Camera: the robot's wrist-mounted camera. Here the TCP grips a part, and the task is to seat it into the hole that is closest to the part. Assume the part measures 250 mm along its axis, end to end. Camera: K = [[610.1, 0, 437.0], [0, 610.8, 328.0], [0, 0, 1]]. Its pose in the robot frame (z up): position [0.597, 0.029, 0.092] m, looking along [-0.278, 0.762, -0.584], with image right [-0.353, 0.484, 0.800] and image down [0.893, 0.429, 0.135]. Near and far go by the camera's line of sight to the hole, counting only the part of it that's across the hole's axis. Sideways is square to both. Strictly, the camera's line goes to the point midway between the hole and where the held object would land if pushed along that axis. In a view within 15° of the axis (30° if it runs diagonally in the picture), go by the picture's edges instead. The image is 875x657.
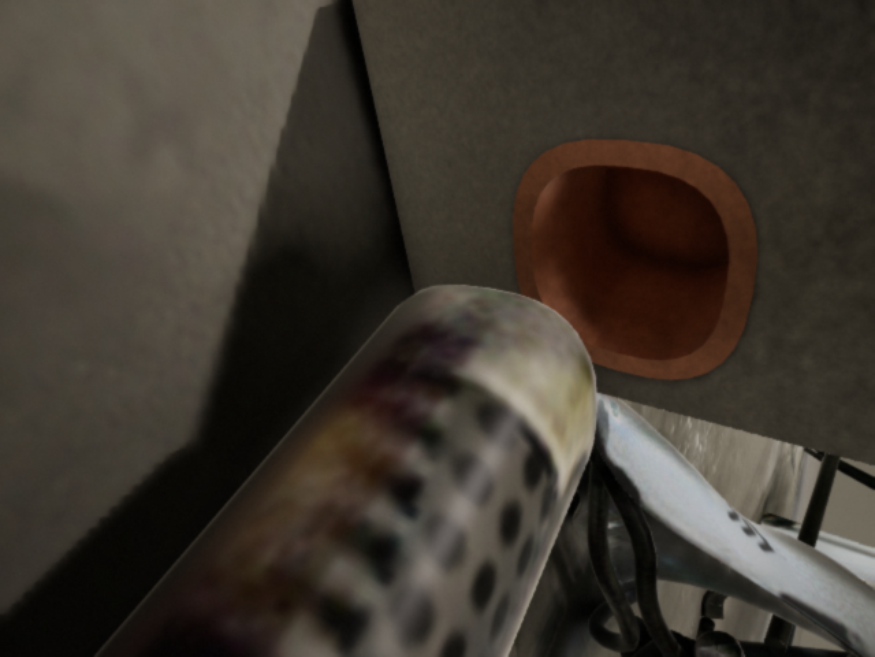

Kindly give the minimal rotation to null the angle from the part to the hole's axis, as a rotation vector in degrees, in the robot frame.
[3, 4, -4]

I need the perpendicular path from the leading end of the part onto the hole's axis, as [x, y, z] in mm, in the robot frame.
[0.5, 0.9, 5.3]

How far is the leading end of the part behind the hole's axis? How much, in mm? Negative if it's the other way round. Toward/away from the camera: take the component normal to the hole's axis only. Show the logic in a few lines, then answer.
Leading end at (504, 364), hole at (620, 269)
Gap along the axis ≈ 33.2 mm
Pushed straight in, it lands at (592, 261)
Its miss has a component of 11.5 px away from the viewer
Scale that way ≈ 4.62 px/mm
Offset = 11.5 / 4.62 = 2.5 mm
Answer: +2.5

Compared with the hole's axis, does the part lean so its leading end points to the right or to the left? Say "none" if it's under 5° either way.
left

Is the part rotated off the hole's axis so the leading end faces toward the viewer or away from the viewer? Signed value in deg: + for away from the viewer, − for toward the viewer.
0

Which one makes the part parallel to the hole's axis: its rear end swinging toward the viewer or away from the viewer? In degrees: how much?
0°

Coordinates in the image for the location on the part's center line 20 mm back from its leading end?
(442, 463)

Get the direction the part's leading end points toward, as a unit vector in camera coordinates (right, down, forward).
[0.47, -0.60, 0.65]

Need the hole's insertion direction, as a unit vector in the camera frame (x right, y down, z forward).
[0.56, -0.53, 0.64]

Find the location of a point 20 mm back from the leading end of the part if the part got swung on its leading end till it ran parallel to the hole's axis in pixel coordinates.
(429, 453)
